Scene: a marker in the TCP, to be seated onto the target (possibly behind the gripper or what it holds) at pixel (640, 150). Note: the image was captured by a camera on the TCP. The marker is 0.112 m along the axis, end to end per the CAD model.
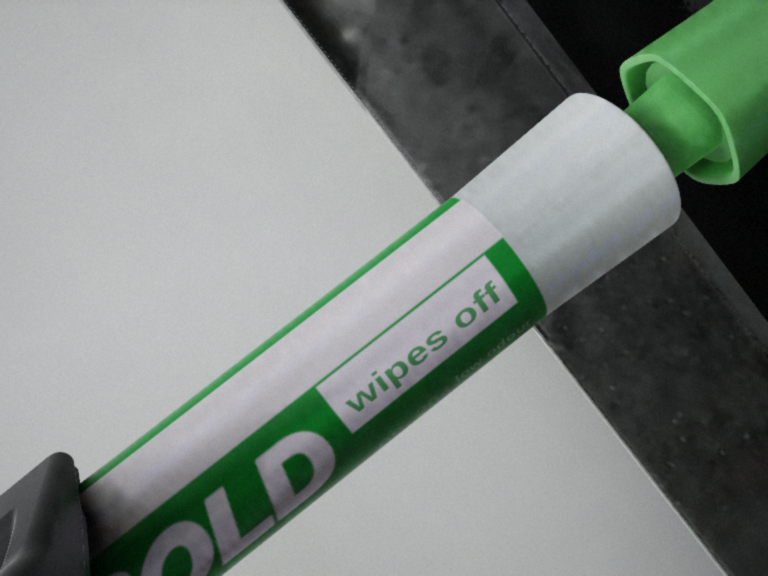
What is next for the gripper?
Swing the marker's back end 5° farther from the camera, pivoting on its leading end. Then push it straight on.
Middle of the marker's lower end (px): (620, 160)
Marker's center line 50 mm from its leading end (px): (276, 431)
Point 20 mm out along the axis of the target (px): (504, 257)
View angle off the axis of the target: 69°
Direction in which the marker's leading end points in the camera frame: [0.79, -0.61, 0.09]
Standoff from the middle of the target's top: 2 mm
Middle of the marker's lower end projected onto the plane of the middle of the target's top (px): (636, 147)
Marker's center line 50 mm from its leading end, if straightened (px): (281, 427)
